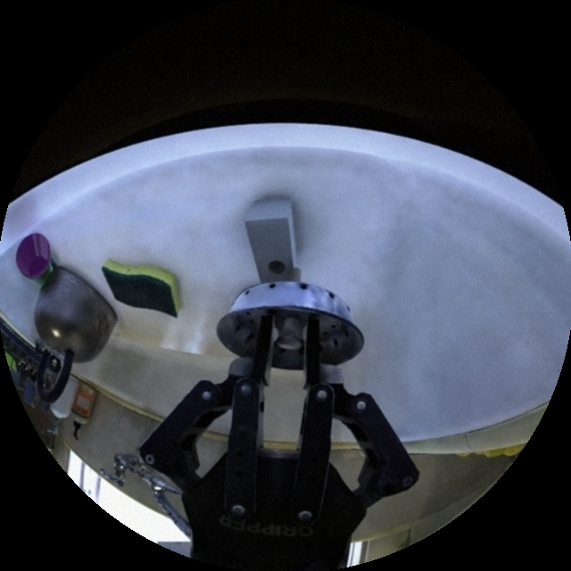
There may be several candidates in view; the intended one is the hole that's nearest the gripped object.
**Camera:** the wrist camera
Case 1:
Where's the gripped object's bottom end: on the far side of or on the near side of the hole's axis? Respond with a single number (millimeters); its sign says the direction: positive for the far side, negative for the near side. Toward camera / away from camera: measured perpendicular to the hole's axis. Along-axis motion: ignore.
-1
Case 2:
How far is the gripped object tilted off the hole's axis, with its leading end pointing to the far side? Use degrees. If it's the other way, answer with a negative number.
-1
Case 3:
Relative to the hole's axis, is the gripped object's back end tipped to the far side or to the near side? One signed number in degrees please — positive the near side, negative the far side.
-1
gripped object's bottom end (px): (296, 270)
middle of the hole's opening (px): (277, 267)
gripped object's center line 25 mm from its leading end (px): (293, 297)
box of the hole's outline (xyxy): [268, 260, 286, 274]
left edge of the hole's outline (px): (267, 266)
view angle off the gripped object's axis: 44°
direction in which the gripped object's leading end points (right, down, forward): [0.10, -0.75, 0.66]
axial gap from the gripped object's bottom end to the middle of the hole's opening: 2 mm
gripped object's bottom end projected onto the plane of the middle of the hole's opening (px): (296, 268)
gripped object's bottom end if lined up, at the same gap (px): (276, 269)
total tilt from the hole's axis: 2°
